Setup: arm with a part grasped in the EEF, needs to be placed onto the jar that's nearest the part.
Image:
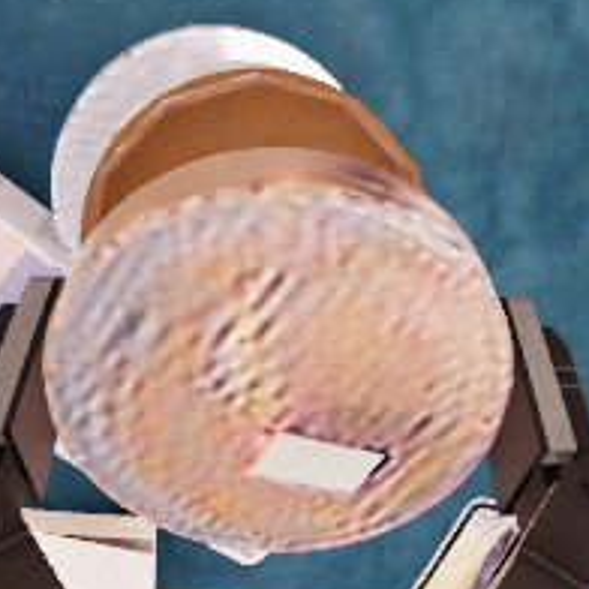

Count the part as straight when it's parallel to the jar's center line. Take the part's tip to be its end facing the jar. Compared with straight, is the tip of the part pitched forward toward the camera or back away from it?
The tip is pitched forward toward the camera.

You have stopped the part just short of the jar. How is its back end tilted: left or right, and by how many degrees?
Left, 11°

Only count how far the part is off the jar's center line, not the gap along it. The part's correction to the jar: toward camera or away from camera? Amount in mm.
Toward camera, 11.9 mm.

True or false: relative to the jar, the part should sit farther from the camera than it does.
False
